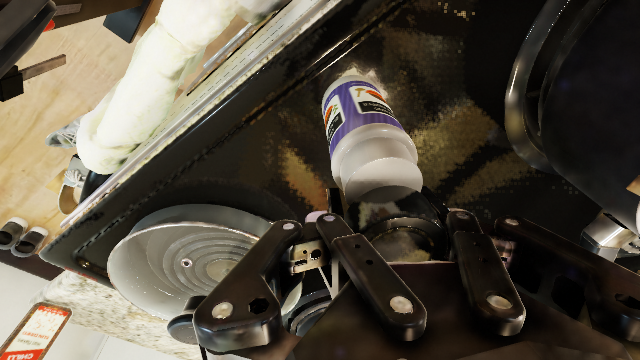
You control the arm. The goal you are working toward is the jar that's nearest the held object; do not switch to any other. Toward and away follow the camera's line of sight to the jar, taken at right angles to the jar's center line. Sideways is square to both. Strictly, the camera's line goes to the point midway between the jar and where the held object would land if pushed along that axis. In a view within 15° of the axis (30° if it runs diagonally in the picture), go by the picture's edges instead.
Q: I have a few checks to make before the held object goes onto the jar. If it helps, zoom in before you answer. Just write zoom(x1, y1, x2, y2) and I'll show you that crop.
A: zoom(280, 120, 470, 310)
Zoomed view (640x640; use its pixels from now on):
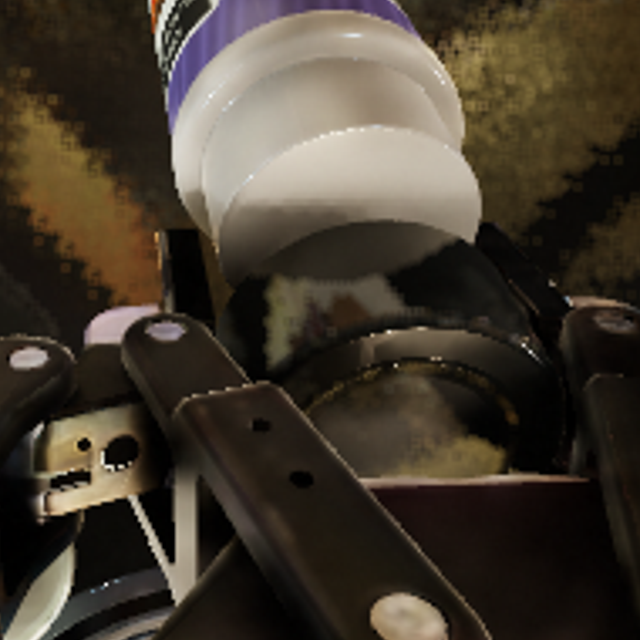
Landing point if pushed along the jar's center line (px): (351, 312)
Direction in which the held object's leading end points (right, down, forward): [-0.02, -0.53, 0.85]
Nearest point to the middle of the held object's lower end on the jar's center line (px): (359, 265)

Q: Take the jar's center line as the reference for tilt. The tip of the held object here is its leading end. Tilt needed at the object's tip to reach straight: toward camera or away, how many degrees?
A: Toward, 6°

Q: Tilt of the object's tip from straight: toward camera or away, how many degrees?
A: Away, 6°
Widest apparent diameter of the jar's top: 270 px
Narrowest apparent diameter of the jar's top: 193 px
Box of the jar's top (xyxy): [217, 125, 482, 329]

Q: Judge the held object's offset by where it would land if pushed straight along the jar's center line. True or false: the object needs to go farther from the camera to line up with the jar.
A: False

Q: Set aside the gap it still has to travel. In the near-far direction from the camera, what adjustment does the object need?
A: Move it nearer the camera.
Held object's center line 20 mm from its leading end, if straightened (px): (399, 451)
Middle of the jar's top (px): (348, 236)
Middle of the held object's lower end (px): (361, 342)
